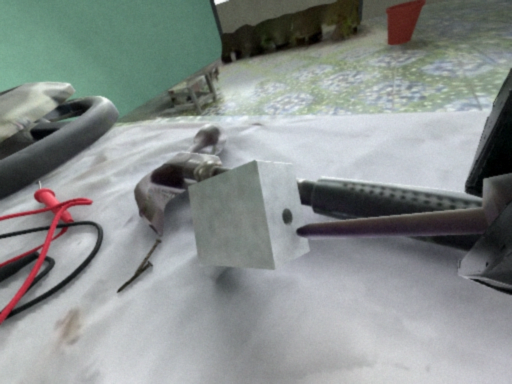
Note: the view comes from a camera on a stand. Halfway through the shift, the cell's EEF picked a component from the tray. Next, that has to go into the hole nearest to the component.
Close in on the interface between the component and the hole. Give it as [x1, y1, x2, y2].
[240, 130, 390, 280]
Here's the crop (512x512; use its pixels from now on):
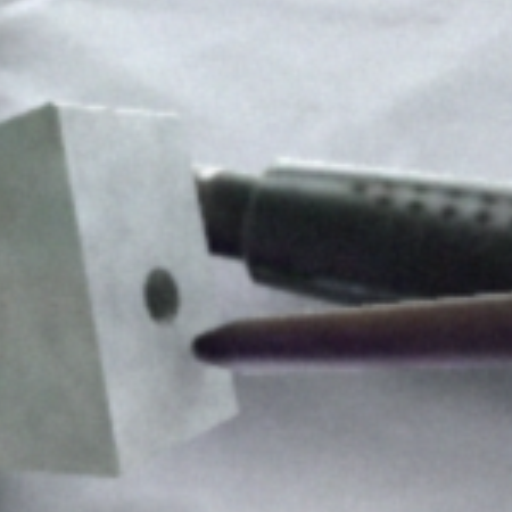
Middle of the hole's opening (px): (162, 296)
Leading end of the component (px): (199, 348)
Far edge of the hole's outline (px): (179, 295)
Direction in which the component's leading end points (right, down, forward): [-0.72, 0.18, 0.67]
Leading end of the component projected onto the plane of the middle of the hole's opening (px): (189, 349)
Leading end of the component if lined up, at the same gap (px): (171, 295)
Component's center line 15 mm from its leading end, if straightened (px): (327, 339)
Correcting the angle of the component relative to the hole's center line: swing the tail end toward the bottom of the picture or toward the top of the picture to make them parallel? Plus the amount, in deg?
0°
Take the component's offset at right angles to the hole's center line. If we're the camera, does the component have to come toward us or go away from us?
toward us
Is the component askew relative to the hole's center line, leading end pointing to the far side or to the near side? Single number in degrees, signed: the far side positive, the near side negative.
0
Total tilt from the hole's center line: 0°
